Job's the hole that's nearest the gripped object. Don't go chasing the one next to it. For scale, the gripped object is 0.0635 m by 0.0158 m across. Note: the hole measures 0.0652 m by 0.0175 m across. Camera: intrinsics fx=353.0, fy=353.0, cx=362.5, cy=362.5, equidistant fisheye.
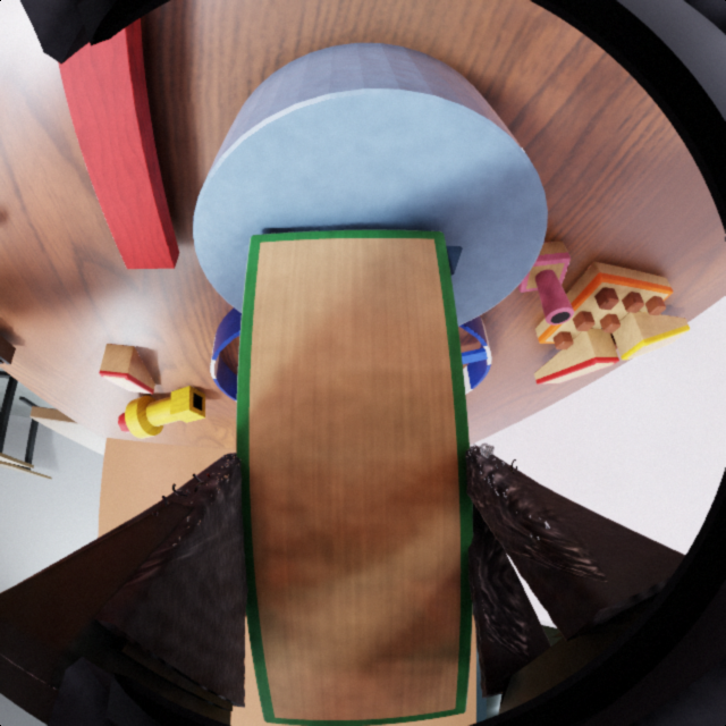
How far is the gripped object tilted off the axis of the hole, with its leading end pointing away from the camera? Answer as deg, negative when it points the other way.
-11
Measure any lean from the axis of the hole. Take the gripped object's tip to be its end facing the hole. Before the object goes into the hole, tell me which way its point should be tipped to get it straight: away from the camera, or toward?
Away
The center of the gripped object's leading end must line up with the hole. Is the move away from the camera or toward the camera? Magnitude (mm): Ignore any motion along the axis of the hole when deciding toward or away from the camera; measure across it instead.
Away, 14.1 mm
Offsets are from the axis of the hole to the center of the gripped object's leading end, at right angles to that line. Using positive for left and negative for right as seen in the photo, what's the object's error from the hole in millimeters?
+9.0 mm
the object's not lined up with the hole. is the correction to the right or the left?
to the right
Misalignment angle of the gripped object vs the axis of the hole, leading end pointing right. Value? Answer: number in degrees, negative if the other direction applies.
1
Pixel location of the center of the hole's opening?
(374, 261)
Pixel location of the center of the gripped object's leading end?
(347, 241)
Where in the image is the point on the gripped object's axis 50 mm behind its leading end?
(351, 388)
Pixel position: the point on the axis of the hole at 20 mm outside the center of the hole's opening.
(377, 305)
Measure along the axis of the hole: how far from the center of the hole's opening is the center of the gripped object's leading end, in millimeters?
2.6 mm
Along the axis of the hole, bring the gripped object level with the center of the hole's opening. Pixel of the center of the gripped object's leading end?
(347, 236)
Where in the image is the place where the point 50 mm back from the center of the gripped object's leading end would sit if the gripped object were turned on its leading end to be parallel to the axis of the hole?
(352, 379)
